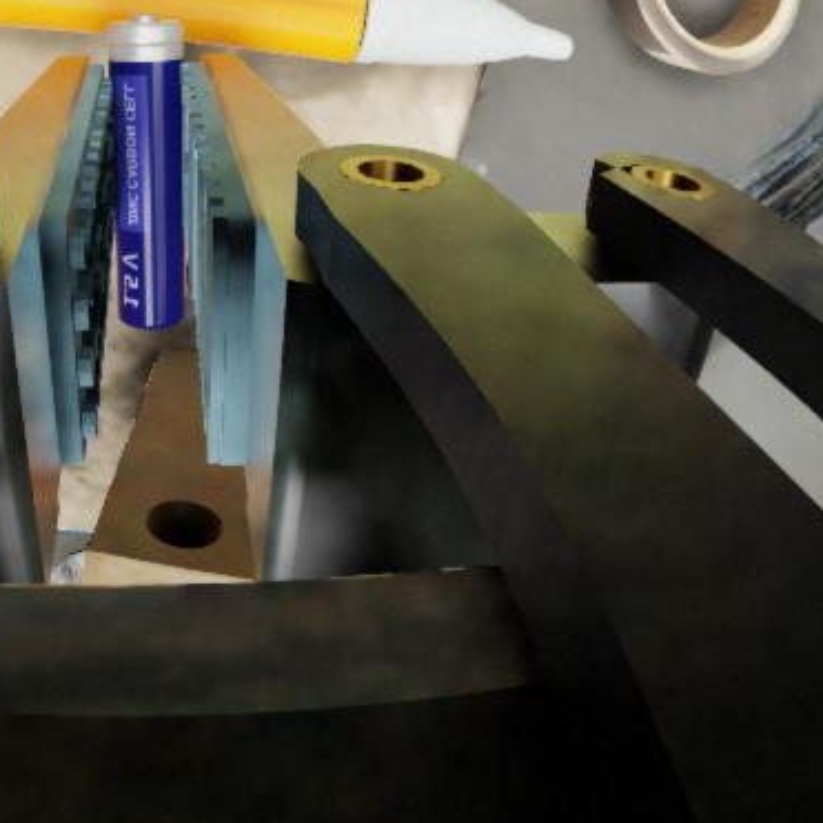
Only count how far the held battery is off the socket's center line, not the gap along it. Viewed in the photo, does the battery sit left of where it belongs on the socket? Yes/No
Yes

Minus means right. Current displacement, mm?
9 mm

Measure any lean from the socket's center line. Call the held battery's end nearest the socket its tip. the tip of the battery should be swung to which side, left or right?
left

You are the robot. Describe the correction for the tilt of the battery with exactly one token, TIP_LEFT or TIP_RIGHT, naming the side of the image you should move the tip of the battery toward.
TIP_LEFT

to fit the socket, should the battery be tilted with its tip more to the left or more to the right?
left

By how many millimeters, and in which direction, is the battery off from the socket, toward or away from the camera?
7 mm away from the camera
